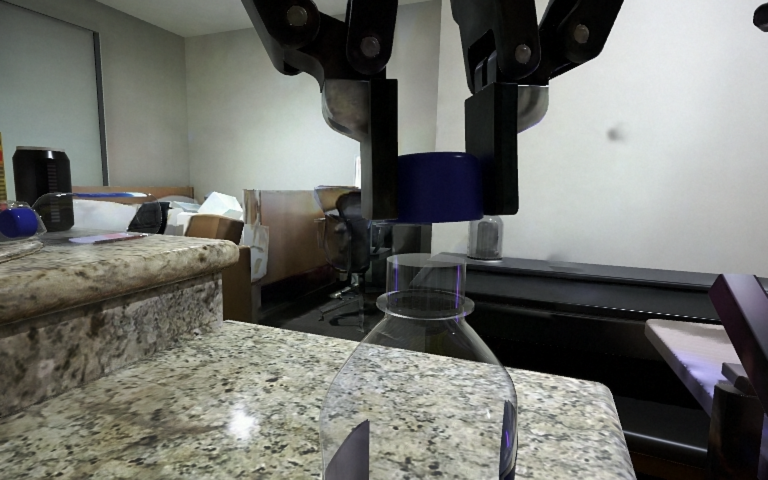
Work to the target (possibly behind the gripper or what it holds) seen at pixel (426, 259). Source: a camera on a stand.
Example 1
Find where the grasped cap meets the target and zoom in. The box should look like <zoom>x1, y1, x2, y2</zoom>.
<zoom>340, 120, 540, 320</zoom>
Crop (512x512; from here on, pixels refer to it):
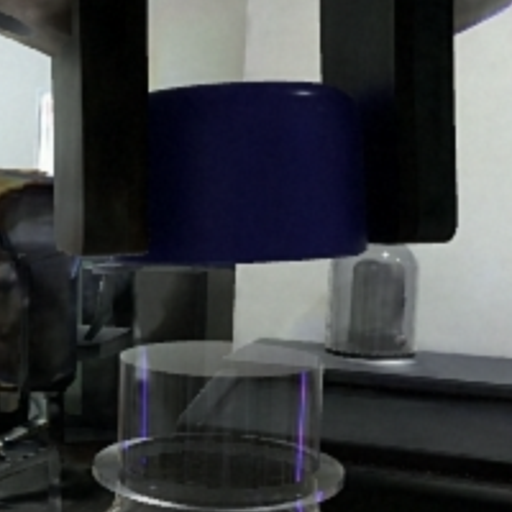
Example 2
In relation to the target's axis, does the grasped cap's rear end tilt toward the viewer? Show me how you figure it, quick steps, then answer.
If it were straight, the grasped cap would be seen about 85° from end-on
It's seen about 88° from end-on
Its rear end leans 88 - 85 = 3° away from the viewer, so its lower end points toward the viewer
Final answer: no
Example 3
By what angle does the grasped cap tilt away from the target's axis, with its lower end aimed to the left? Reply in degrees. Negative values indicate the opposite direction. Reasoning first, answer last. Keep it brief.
Lower end at (237, 258)
20 mm back along its center line: (231, 93)
If it were straight, that would be at (243, 92)
The difference has a component of 11.6 px to the left
At about 8.3 px/mm, that's 11.6 / 8.3 = 1.4 mm
Its rear end leans asin(1.4 / 20) = 4° that way, so its lower end points to the right
Final answer: -4
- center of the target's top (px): (220, 356)
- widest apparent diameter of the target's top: 205 px
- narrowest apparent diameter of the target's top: 35 px
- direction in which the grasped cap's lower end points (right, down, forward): [0.04, 1.00, 0.08]
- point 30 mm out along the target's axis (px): (229, 114)
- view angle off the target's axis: 80 degrees
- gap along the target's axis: 12.6 mm
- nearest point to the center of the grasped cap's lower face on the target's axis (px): (224, 257)
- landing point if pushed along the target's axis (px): (233, 358)
